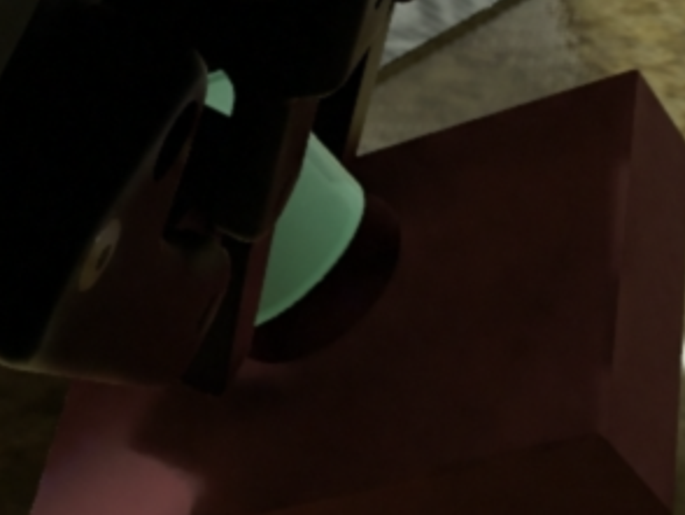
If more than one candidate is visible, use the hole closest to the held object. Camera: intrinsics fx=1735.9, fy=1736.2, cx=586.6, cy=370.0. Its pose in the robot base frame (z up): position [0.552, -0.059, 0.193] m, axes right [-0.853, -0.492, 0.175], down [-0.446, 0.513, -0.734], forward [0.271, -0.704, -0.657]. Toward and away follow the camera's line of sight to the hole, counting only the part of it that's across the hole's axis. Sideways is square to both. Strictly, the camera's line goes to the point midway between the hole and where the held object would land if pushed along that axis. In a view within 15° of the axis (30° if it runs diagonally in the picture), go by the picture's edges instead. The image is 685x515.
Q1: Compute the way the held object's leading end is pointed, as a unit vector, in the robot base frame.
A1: [-0.62, -0.33, -0.71]
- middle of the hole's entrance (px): (312, 275)
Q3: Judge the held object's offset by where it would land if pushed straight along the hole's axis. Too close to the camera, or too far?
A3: Too close.
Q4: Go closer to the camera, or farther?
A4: Farther.
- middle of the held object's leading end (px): (288, 256)
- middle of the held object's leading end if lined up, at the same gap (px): (279, 242)
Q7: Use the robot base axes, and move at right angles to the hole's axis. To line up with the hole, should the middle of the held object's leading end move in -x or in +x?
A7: +x
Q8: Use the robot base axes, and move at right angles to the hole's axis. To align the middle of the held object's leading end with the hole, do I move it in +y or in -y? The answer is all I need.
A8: -y
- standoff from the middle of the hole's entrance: 7.0 mm
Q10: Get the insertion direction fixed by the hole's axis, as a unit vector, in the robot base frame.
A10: [-0.44, -0.44, -0.78]
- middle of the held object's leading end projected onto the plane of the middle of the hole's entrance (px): (321, 289)
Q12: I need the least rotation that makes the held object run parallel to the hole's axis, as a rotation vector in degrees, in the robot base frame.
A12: [-3, -10, 7]
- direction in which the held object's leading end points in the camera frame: [0.57, 0.63, 0.53]
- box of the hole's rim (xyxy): [226, 192, 401, 363]
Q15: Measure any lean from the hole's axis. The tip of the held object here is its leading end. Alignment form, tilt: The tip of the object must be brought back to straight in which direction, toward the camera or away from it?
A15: The tip must be brought back 13° away from the camera.
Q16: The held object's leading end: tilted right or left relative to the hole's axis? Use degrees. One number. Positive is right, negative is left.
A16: 0
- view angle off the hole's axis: 54 deg
